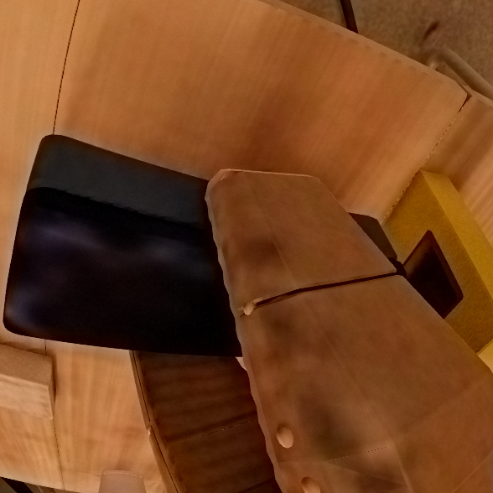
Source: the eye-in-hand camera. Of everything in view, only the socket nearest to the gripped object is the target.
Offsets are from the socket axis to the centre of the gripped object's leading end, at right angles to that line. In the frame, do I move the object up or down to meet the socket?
down

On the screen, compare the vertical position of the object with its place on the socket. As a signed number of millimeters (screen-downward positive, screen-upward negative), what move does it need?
+7.2 mm

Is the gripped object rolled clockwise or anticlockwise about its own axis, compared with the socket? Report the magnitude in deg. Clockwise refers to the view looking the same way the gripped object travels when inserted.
0 deg

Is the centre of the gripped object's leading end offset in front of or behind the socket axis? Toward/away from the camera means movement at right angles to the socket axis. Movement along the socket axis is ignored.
in front

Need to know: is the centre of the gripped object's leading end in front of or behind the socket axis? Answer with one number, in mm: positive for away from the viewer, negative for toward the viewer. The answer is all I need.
-3.6

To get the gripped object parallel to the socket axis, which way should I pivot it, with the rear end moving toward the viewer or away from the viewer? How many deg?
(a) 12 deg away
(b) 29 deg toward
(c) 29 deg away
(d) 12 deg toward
a

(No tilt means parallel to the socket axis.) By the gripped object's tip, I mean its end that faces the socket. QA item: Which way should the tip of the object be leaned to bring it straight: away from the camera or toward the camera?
The tip should be leaned 12° toward the camera.

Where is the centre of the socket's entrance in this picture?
(403, 311)

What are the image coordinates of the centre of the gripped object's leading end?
(352, 291)

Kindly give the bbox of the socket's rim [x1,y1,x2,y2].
[362, 236, 457, 377]

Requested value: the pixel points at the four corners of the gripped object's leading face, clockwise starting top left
(379, 218), (411, 276), (326, 356), (306, 302)

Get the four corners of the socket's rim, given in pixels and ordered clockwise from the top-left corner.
(427, 236), (457, 298), (380, 377), (362, 319)

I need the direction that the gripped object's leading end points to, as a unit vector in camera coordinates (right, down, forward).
[0.81, 0.24, 0.54]

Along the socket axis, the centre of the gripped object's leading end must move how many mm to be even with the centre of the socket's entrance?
28.9 mm

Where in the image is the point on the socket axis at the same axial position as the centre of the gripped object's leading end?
(346, 308)

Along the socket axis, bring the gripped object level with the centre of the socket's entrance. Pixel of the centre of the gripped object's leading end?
(409, 295)
